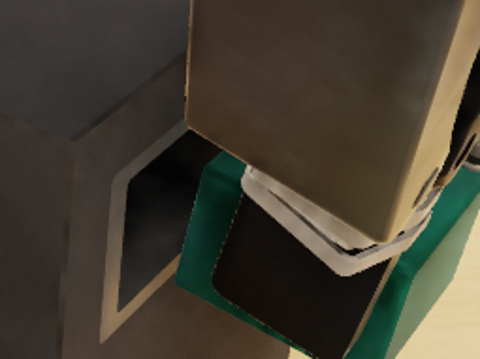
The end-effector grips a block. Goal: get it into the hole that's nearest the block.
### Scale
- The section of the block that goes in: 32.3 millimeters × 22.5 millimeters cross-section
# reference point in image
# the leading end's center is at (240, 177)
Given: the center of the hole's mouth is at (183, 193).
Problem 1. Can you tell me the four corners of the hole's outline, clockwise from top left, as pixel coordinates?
(127, 181), (246, 80), (231, 203), (116, 315)
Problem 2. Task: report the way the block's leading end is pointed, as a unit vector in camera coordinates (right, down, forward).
[-0.89, -0.42, 0.18]
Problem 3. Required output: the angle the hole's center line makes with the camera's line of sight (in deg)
68.0
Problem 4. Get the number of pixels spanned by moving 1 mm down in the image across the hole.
6.9
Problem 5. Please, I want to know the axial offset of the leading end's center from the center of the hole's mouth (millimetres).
3.9
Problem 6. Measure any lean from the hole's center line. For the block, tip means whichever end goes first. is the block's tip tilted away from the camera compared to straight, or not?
no
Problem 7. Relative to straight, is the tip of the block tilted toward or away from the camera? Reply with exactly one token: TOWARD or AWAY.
TOWARD
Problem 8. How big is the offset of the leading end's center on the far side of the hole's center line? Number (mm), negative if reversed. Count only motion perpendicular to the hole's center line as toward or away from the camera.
8.8
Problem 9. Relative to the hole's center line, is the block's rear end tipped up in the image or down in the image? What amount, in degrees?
5.3° down
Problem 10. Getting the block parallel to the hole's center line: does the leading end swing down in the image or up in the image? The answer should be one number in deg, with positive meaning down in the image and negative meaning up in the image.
5.3
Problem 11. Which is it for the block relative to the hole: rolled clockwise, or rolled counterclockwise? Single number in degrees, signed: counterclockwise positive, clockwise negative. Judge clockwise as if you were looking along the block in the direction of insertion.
-1.6
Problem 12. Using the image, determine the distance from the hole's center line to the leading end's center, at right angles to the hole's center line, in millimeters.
10.3
